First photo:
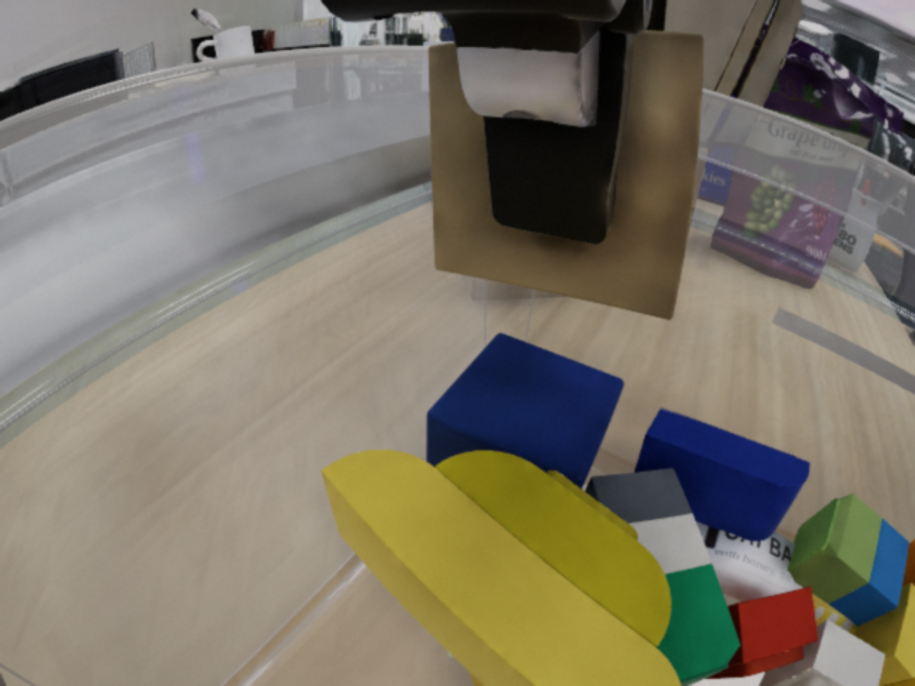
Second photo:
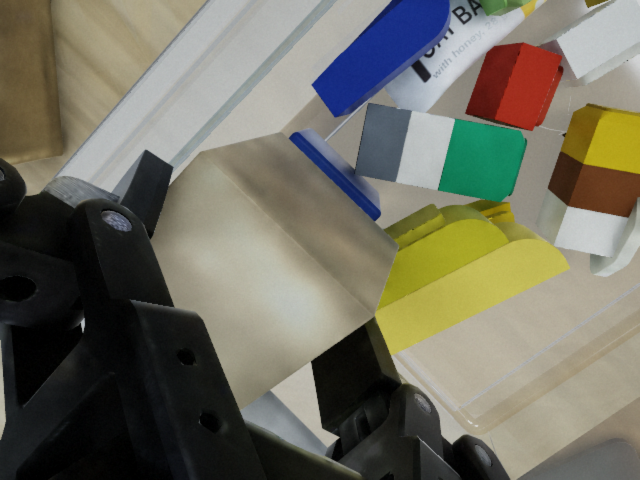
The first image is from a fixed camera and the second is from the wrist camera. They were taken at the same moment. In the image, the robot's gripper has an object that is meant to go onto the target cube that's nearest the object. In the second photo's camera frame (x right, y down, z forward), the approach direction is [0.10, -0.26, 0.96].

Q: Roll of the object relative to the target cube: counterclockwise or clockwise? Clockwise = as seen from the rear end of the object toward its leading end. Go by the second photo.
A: Clockwise
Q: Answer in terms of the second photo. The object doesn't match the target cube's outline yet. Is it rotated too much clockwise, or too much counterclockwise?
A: It's rotated too much clockwise.
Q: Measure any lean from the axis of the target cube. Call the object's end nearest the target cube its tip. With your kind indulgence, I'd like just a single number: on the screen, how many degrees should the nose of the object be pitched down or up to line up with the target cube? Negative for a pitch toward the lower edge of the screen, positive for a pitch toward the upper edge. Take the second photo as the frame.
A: -4°
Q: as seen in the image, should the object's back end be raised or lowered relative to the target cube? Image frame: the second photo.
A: it should be raised.
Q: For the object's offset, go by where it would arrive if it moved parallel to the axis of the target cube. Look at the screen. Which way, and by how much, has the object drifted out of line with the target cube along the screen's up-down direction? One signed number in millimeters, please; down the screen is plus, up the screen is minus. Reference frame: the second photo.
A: -2.1 mm
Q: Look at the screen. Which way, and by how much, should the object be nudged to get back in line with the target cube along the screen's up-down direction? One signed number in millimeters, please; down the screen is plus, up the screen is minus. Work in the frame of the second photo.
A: +2.1 mm
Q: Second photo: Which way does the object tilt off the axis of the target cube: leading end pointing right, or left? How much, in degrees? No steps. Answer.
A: Right, 9°
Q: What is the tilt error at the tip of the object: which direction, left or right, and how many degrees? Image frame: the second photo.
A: Right, 9°
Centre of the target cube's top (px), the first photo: [535, 394]
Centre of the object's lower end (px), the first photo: [574, 255]
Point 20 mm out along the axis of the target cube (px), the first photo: [546, 344]
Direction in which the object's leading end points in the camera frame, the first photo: [0.05, 0.87, 0.50]
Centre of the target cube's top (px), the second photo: [299, 215]
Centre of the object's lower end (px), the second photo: [281, 240]
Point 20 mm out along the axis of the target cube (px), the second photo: [291, 226]
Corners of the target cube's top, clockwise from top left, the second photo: [295, 130], [382, 214], [302, 293], [218, 216]
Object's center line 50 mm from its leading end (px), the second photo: [214, 308]
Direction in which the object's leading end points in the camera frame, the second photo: [0.25, -0.32, 0.91]
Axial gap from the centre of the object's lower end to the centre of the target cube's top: 49.3 mm
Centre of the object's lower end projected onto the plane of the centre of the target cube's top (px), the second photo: [302, 210]
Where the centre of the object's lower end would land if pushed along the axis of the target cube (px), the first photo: [542, 396]
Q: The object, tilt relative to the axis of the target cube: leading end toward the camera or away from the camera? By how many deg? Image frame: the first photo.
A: Toward, 6°
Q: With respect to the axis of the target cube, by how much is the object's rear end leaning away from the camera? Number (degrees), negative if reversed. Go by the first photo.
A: 6
